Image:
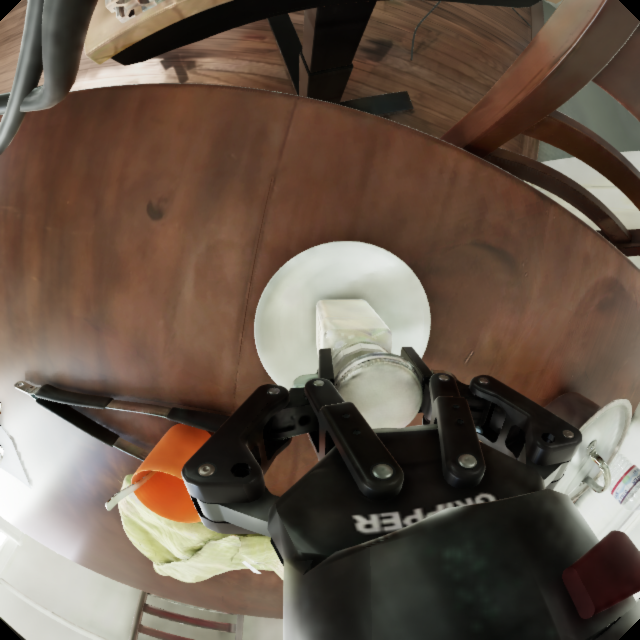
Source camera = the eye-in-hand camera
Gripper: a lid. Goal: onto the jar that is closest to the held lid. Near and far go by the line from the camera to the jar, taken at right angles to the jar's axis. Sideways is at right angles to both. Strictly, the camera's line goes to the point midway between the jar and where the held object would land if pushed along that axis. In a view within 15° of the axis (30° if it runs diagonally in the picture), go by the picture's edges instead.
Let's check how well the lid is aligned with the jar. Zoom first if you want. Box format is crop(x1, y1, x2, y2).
crop(290, 290, 440, 440)
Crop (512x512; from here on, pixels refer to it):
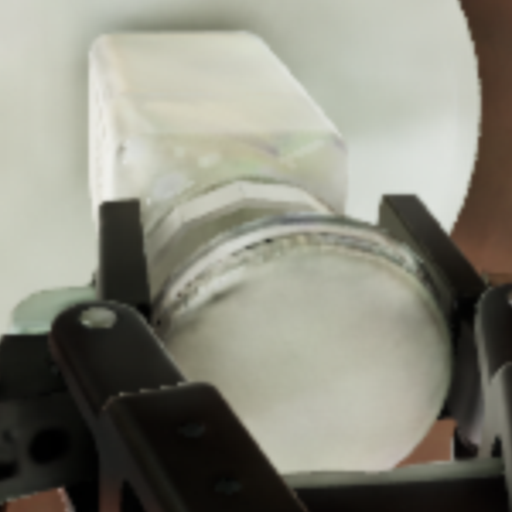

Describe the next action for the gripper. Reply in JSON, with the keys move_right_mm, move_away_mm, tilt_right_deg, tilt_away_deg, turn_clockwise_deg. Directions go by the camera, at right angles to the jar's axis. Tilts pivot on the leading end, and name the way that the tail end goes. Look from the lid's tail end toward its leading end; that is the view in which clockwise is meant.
{"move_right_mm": -3.0, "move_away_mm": 1.6, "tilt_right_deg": 3, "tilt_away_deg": 1, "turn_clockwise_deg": 0}
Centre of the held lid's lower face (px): (292, 350)
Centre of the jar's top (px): (253, 308)
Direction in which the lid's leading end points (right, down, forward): [0.00, -0.32, 0.95]
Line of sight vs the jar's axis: 32°
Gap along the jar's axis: 17.4 mm
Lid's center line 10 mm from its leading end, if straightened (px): (308, 389)
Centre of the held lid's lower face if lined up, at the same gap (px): (276, 367)
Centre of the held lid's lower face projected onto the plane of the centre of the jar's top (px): (267, 293)
